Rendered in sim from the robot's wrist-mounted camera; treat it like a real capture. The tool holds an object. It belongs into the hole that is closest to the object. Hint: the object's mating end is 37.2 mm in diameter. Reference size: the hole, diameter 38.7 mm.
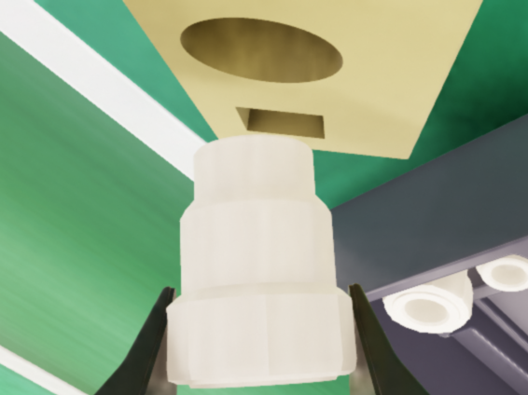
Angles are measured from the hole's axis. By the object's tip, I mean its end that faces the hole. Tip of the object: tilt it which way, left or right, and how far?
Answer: 10° to the right
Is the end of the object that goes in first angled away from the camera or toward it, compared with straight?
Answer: away
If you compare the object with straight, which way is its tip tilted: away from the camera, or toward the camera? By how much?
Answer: Away from the camera, 6 degrees
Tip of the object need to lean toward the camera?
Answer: Yes
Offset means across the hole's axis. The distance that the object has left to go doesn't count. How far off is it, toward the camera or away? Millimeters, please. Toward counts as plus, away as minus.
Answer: -13 mm
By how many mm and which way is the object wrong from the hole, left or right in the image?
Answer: 1 mm right
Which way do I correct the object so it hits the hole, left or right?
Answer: left
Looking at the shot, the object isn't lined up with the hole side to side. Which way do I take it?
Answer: Left
